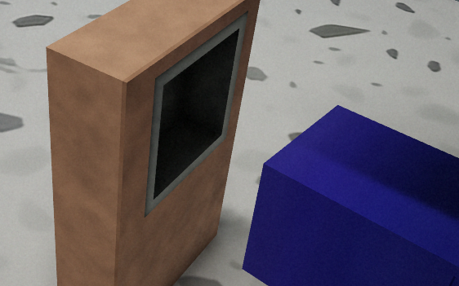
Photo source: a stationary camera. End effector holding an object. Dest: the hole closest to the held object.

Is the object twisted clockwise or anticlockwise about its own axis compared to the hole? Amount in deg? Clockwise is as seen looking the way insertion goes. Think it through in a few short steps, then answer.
Across its leading end, its midline runs from (278, 234) to (303, 132)
Matched to the hole, that would run from (279, 233) to (302, 132)
So it's rolled about 1° clockwise
Final answer: 1 deg clockwise
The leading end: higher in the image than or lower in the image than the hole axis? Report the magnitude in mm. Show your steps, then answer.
Leading end at (290, 186), hole at (196, 113)
Gap along the axis ≈ 27.9 mm
Pushed straight in, it lands at (183, 136)
Its miss has a component of 26.5 px toward the bottom of the picture
Scale that way ≈ 4.15 px/mm
Offset = 26.5 / 4.15 = 6.4 mm
Final answer: 6.4 mm lower
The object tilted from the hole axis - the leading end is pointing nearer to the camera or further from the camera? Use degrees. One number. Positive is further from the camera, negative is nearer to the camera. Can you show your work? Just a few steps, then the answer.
If it were straight, the object would be seen about 78° from end-on
It's seen about 72° from end-on
Its tail end leans 78 - 72 = 6° nearer to the camera, so its leading end points further from the camera
Final answer: 6
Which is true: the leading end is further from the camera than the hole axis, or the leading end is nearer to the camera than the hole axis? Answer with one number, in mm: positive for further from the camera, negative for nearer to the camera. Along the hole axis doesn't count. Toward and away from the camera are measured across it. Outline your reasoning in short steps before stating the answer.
Leading end at (290, 186), hole at (196, 113)
Gap along the axis ≈ 27.9 mm
Pushed straight in, it lands at (183, 136)
Its miss has a component of 1.7 px nearer to the camera
Scale that way ≈ 1.56 px/mm
Offset = 1.7 / 1.56 = 1.1 mm
Final answer: -1.1
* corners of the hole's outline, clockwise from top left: (163, 85), (239, 27), (221, 134), (153, 200)
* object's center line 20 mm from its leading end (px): (374, 232)
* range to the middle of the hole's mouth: 15.1 cm
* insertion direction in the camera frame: [-0.81, -0.39, 0.43]
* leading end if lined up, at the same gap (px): (303, 160)
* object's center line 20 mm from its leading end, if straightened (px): (378, 227)
